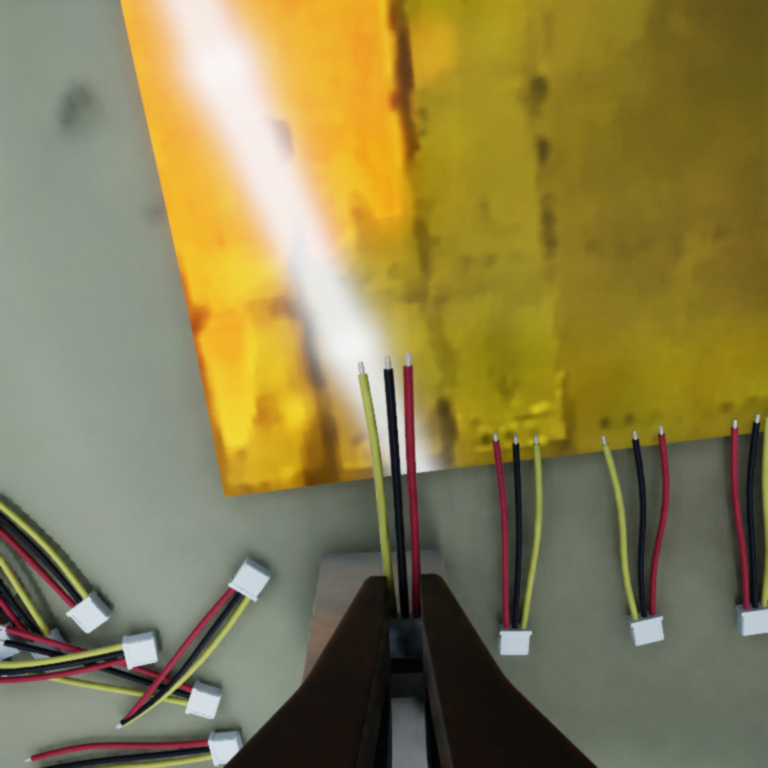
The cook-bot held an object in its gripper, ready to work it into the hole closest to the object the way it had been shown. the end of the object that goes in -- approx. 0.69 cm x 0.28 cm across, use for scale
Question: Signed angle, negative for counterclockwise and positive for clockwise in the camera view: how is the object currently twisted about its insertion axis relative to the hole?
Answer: 3.6°
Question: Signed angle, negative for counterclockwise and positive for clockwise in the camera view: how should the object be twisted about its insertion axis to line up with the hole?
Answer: -3.6°
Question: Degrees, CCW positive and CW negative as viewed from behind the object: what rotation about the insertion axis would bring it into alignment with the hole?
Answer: 3.6°
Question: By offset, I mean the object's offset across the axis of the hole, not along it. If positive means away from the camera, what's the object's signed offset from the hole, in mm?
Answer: -1.9 mm
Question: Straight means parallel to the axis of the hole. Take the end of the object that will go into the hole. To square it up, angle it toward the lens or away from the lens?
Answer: Away from the lens
